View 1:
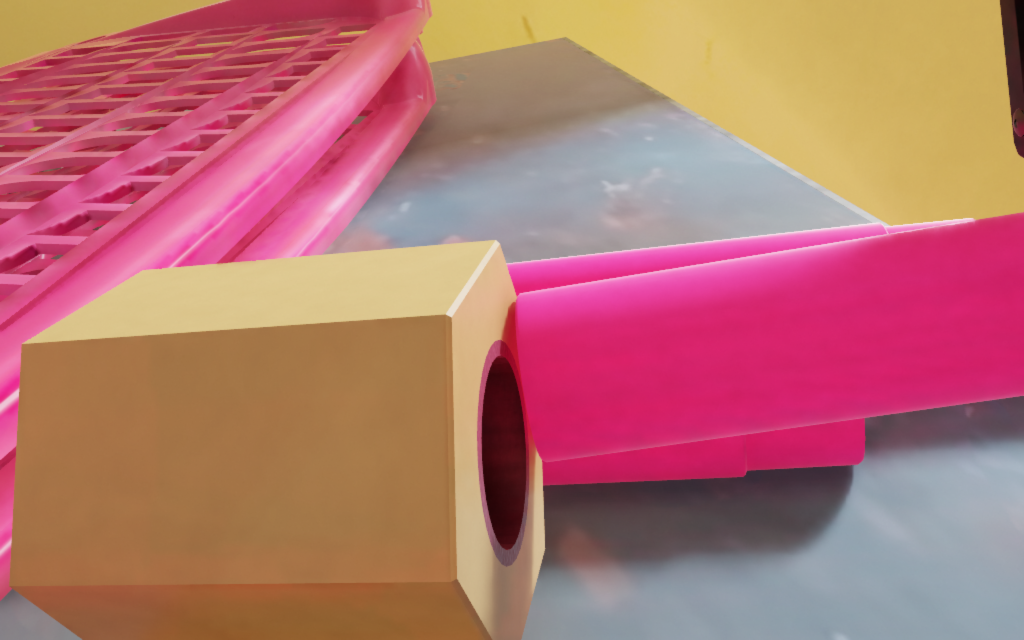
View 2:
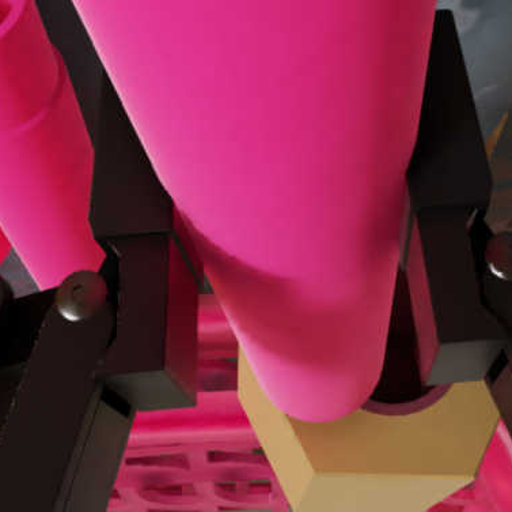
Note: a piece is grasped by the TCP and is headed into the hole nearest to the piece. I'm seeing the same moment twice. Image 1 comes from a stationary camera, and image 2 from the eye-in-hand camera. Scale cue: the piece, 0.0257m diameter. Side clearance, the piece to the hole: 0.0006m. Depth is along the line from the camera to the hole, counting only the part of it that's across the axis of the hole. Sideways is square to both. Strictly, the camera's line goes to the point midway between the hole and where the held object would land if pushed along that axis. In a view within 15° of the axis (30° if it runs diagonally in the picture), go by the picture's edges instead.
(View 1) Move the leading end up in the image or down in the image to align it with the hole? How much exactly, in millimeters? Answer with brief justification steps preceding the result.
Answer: Leading end at [531, 377], hole at [505, 451]
Gap along the axis ≈ 1.8 mm
Pushed straight in, it lands at [519, 378]
Its miss has a component of 72.4 px up in the image
Scale that way ≈ 6.89 px/mm
Offset = 72.4 / 6.89 = 10.5 mm
Final answer: down, 10.5 mm
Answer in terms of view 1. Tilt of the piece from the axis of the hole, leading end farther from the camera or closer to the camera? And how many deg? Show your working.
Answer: If it were straight, the piece would be seen about 78° from end-on
It's seen about 84° from end-on
Its back end leans 84 - 78 = 6° farther from the camera, so its leading end points closer to the camera
Final answer: closer, 6°
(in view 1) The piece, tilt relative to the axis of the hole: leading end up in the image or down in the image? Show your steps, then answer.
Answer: Leading end at [531, 377]
50 mm back along its center line: [869, 326]
If it were straight, that would be at [879, 358]
The difference has a component of 34.0 px up in the image
At about 7.0 px/mm, that's 34.0 / 7.0 = 4.9 mm
Its back end leans asin(4.9 / 50) = 6° that way, so its leading end points down in the image
Final answer: down
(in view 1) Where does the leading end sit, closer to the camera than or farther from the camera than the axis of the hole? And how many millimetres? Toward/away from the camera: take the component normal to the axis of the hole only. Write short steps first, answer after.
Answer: View 1: leading end at [531, 377], hole at [505, 451]
View 2: leading end at [318, 352], hole at [388, 334]
Let g be the gap along the axis, d the offset away from view 1's camera, and s the offset downward in view 1
s ≈ -10.5 mm
In view 1 it looks 4.2 mm out along the axis: 0.97 g + 0.23 d + 0.01 s = 4.2
In view 2 it looks -10.4 mm across the axis (right is positive): -1.0 d - 0.07 s = -10.4
Solving: g = 1.8 mm, d = 11.1 mm
Final answer: farther, 11.1 mm
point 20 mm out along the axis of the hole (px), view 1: [649, 445]
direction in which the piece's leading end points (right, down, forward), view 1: [-0.98, 0.15, 0.12]
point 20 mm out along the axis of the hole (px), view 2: [405, 302]
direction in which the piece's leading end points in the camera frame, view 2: [0.04, 0.52, 0.86]
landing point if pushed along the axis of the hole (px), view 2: [317, 355]
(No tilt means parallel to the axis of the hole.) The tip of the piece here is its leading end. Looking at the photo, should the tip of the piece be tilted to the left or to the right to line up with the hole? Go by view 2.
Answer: To the left.
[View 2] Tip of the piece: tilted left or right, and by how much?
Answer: Right by 5°
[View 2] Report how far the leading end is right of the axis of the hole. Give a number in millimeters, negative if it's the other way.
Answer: -11.4
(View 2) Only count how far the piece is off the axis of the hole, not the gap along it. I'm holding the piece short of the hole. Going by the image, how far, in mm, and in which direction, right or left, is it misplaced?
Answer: 11.4 mm, left
